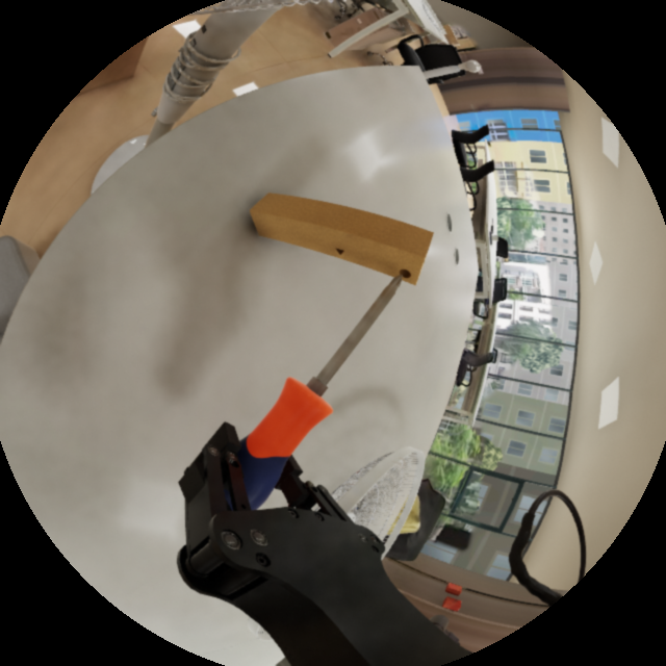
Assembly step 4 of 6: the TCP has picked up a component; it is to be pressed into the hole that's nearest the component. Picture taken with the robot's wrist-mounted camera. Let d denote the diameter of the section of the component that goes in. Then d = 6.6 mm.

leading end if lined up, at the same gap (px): [403, 278]
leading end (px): [401, 275]
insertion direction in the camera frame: [0.45, -0.82, 0.35]

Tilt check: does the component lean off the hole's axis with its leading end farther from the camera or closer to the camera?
closer
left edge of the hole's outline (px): [399, 271]

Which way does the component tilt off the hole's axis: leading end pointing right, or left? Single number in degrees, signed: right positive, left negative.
11

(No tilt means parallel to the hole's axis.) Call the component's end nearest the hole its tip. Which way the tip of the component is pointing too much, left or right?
It points too much to the right.
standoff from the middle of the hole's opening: 4.1 mm
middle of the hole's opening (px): [405, 273]
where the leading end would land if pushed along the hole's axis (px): [403, 270]
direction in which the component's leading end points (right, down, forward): [0.61, -0.77, 0.18]
